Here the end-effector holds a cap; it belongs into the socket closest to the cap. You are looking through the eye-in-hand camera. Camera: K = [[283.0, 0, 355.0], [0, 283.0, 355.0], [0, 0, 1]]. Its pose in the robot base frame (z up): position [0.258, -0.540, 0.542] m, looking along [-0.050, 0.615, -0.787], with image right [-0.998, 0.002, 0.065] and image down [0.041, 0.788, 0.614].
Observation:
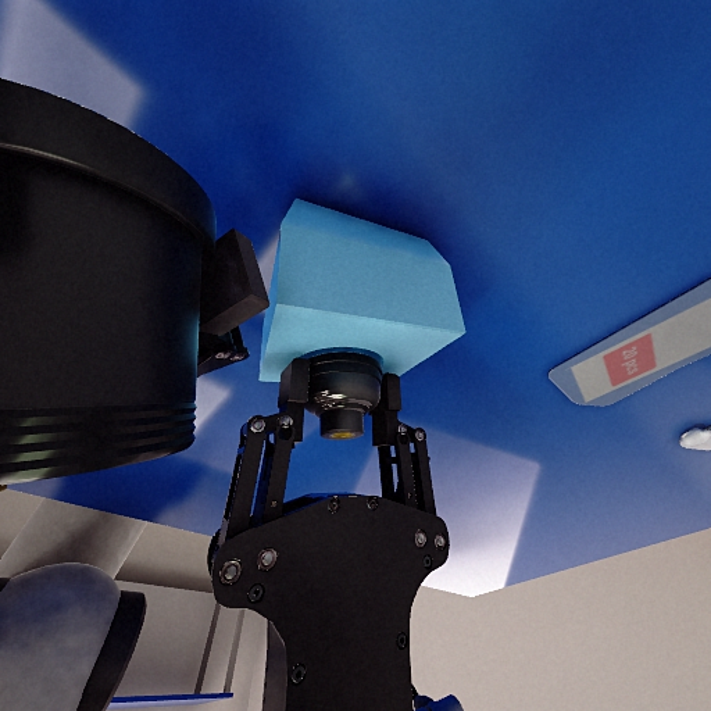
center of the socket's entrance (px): (339, 365)
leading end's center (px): (339, 371)
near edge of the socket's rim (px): (338, 346)
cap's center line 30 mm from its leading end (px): (342, 432)
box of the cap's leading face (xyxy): [296, 350, 382, 386]
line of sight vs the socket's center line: 69°
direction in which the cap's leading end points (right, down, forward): [-0.06, -0.88, 0.46]
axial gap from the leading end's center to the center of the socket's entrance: 1.7 mm
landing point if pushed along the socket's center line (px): (339, 367)
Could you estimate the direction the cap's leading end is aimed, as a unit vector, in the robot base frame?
[0.00, -0.41, -0.91]
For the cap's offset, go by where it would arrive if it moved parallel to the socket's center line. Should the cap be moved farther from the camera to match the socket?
No
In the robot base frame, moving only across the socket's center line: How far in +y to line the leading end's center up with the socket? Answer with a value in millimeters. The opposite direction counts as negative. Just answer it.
-2.5
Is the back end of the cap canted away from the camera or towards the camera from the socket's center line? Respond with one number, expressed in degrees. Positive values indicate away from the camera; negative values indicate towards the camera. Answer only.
-5
